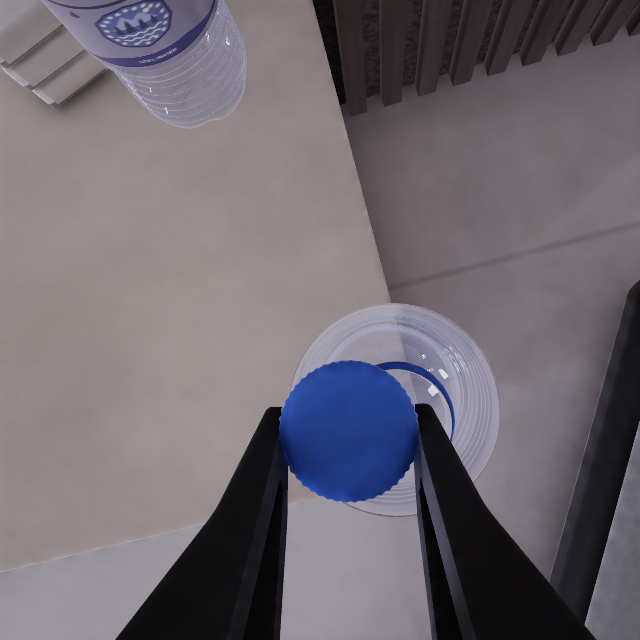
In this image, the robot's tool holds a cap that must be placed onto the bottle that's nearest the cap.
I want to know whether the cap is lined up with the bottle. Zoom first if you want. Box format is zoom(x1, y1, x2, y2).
zoom(220, 220, 540, 540)
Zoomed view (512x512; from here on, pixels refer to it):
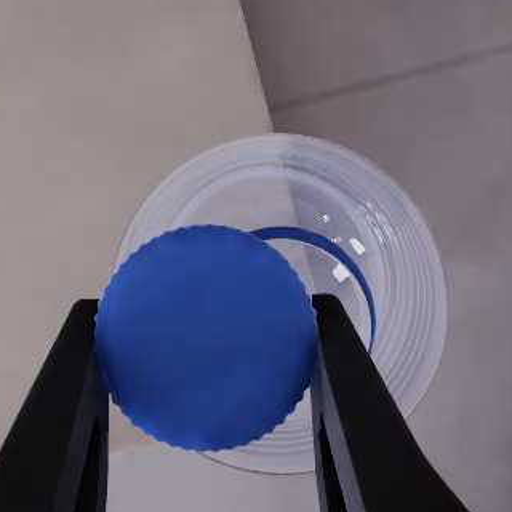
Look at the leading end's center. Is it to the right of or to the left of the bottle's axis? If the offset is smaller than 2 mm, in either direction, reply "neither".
Left
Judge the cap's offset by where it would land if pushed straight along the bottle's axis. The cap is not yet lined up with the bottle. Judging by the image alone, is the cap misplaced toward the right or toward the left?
Toward the left
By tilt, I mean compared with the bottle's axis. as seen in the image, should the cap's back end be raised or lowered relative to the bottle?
it should be lowered.
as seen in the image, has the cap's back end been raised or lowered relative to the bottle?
it's been raised.
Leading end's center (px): [206, 332]
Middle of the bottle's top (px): [283, 326]
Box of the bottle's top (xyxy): [198, 241, 370, 412]
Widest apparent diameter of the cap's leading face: 218 px
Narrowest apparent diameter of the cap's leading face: 214 px
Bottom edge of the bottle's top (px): [284, 414]
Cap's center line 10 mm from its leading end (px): [205, 336]
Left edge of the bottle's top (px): [196, 325]
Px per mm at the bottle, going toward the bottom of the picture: 6.8
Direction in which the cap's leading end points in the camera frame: [0.06, 0.12, 0.99]
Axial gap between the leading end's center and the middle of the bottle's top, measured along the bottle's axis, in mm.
Hard to tell from nearly end-on: probably 9 to 25 mm. A look from the side would help.
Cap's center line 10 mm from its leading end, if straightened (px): [203, 340]
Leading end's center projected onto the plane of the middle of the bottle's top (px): [210, 324]
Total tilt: 3°
